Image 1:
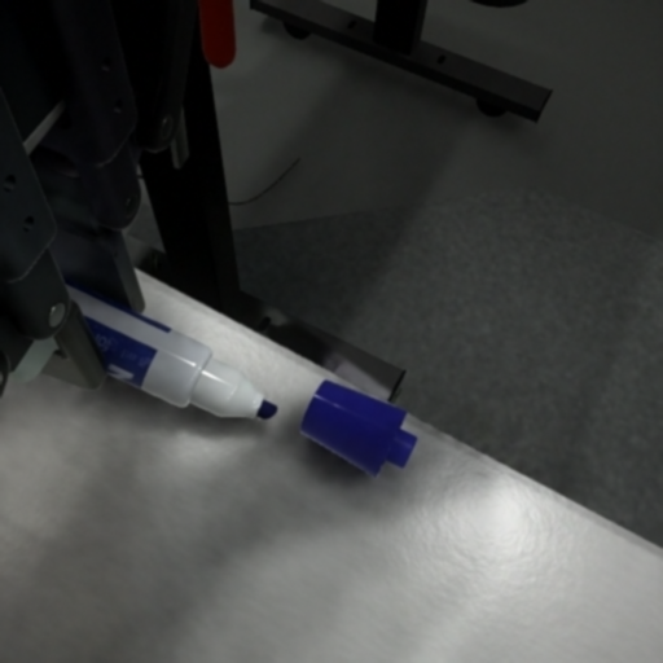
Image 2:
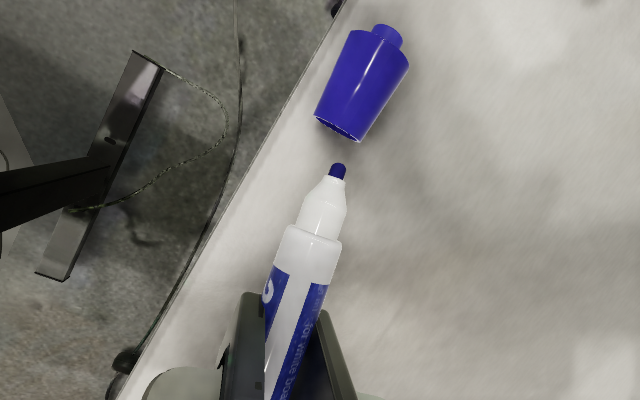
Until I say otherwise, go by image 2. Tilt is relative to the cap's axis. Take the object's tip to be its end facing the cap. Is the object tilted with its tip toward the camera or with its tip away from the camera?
It's tilted 13.1° with its tip away from the camera.
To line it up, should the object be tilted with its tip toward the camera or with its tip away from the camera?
Tilt it 13.1° with its tip toward the camera.
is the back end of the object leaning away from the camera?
no
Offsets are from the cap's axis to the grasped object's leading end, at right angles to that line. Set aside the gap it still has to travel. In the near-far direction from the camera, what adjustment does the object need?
Move it nearer the camera.
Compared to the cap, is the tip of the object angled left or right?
Left.
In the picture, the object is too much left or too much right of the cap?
Too much right
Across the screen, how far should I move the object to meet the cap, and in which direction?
5.8 mm to the left
